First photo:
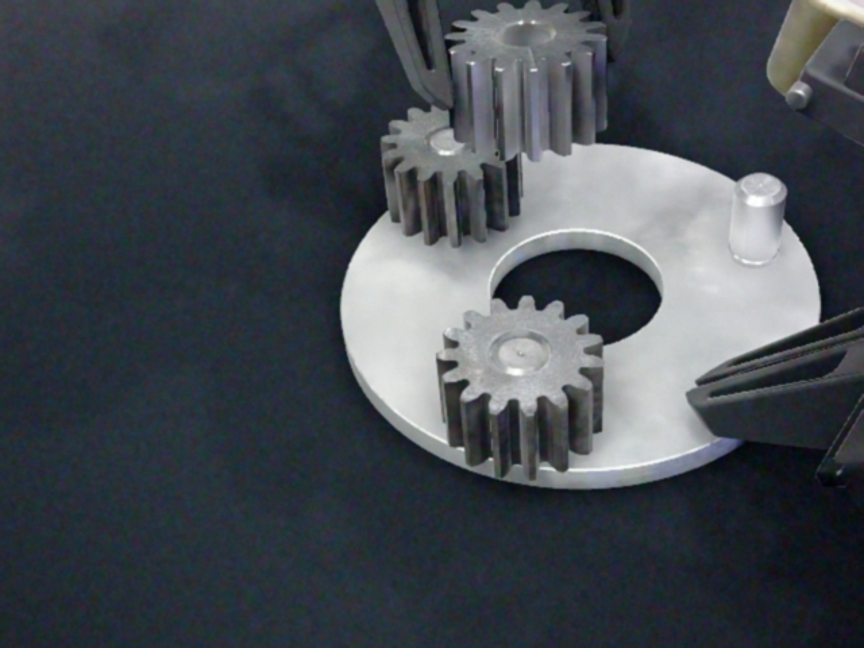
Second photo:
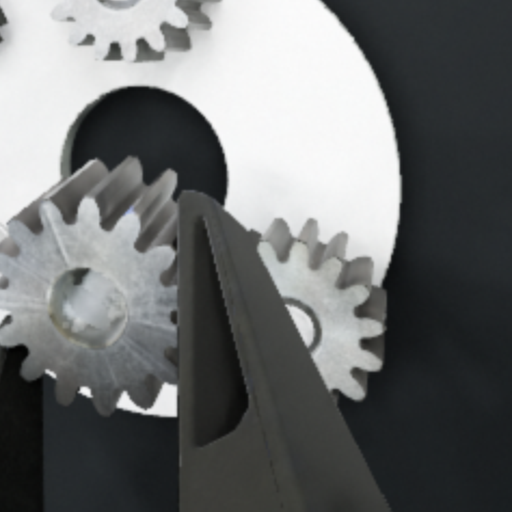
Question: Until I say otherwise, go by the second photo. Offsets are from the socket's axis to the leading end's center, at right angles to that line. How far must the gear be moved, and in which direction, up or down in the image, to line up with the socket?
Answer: 7.6 mm up

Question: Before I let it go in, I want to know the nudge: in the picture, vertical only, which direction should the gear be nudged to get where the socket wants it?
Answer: Up

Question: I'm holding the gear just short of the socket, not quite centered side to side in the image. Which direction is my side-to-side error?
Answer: Rightward.

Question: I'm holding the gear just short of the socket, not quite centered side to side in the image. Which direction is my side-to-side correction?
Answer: Leftward.

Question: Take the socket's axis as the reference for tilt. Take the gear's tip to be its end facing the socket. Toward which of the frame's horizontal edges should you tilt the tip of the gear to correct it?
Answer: Toward the bottom edge

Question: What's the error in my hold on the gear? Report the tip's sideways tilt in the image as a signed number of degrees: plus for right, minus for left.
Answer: -1.7°
